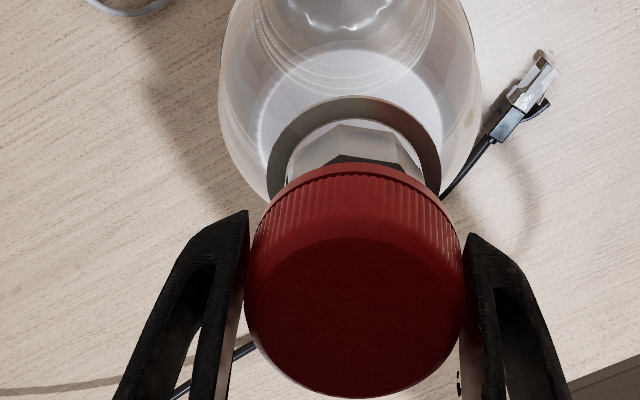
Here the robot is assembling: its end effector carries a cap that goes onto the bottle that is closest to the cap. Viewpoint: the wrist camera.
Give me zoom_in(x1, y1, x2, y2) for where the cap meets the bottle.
zoom_in(150, 40, 480, 370)
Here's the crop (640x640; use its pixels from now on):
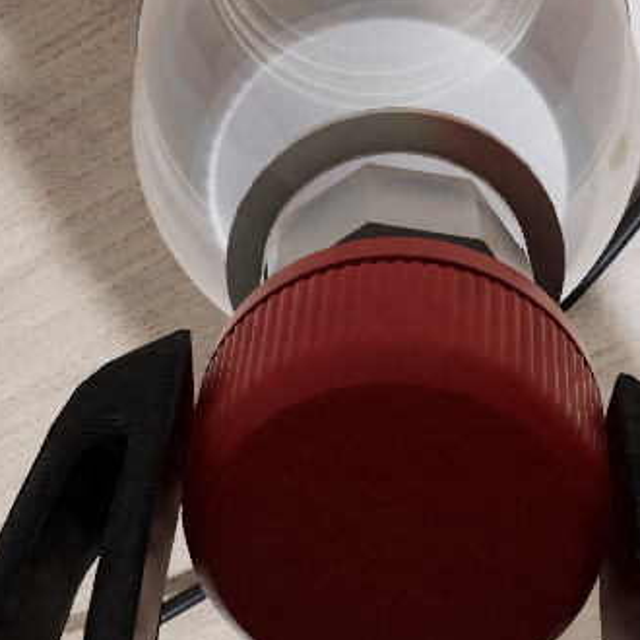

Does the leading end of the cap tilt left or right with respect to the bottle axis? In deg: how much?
Right, 3.1°

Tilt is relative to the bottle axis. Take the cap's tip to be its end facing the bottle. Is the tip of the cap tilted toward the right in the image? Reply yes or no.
yes

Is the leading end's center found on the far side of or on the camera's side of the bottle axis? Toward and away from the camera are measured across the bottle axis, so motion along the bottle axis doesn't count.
Camera's side

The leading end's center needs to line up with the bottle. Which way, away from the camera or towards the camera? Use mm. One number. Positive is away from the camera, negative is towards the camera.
3.3

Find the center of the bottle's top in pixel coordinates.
(399, 351)

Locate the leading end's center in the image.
(399, 414)

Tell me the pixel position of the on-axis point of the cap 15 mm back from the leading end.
(393, 529)

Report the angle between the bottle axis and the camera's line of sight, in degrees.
29.4°

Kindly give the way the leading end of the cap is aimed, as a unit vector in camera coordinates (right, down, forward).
[0.07, -0.47, 0.88]

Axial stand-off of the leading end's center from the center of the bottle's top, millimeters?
15.9 mm

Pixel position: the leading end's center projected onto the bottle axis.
(405, 450)

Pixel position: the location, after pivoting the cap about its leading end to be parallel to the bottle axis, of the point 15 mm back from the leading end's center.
(405, 528)

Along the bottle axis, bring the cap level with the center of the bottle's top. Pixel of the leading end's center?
(394, 318)
